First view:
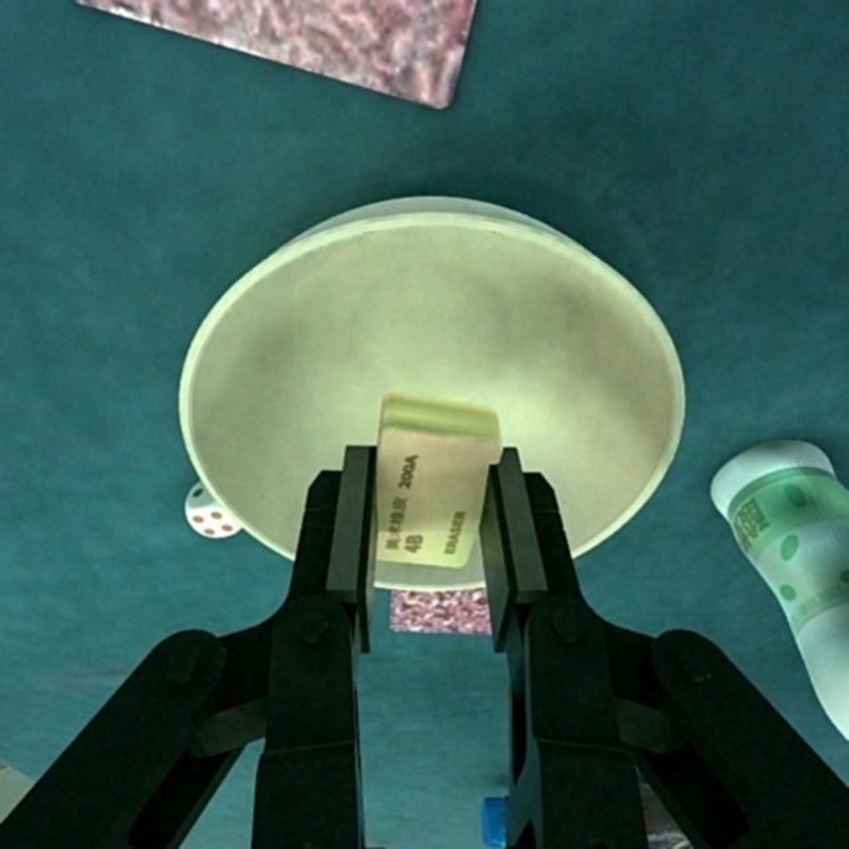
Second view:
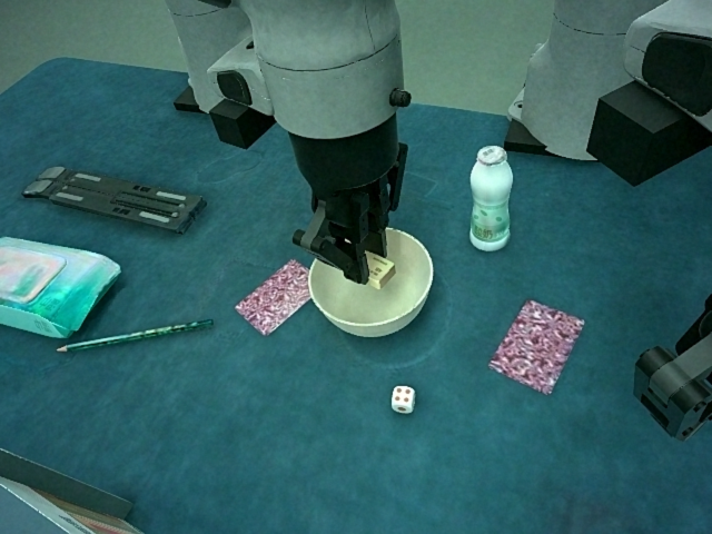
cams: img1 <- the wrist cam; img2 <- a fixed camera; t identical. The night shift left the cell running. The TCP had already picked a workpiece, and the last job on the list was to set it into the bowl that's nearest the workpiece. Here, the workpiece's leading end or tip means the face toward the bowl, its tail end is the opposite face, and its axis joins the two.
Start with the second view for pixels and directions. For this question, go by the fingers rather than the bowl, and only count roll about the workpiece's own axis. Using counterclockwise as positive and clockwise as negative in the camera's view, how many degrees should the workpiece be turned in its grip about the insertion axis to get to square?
+7°

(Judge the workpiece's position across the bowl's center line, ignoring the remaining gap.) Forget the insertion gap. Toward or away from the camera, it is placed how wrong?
Too much toward the camera
